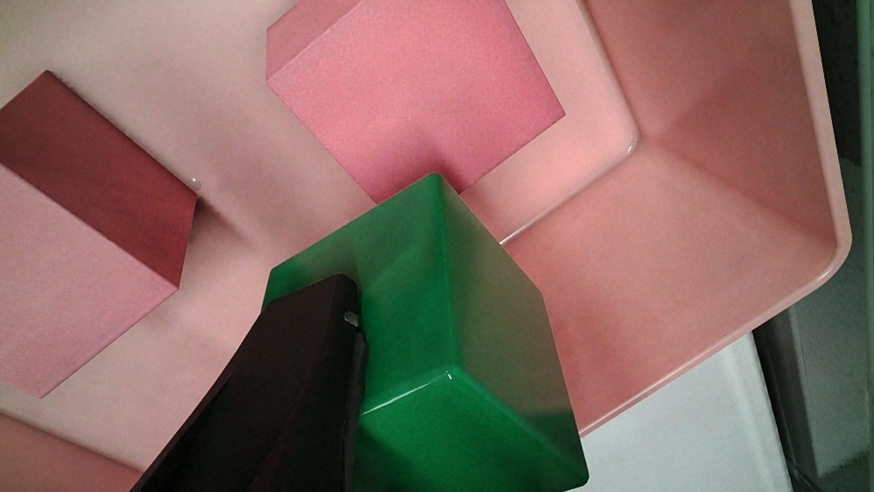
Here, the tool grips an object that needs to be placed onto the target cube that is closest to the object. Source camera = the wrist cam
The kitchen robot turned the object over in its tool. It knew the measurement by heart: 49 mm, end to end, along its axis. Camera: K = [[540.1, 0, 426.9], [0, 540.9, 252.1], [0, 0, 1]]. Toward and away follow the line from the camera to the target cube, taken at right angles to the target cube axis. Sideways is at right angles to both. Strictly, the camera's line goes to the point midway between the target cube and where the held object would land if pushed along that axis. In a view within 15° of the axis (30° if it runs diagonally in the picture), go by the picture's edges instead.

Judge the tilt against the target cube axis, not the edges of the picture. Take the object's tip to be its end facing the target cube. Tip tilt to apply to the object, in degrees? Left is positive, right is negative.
+15°

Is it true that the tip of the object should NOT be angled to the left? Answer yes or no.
no

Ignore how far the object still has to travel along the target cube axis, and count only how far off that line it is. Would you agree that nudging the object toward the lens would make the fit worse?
No

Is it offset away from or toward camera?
Away

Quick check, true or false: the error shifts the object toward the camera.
False

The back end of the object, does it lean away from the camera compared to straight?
Yes

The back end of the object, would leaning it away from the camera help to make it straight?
No

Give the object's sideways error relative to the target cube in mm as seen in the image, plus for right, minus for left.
-25 mm

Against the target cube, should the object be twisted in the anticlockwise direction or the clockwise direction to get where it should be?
clockwise

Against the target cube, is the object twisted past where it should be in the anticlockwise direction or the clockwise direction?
anticlockwise

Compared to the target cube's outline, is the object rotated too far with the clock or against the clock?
against
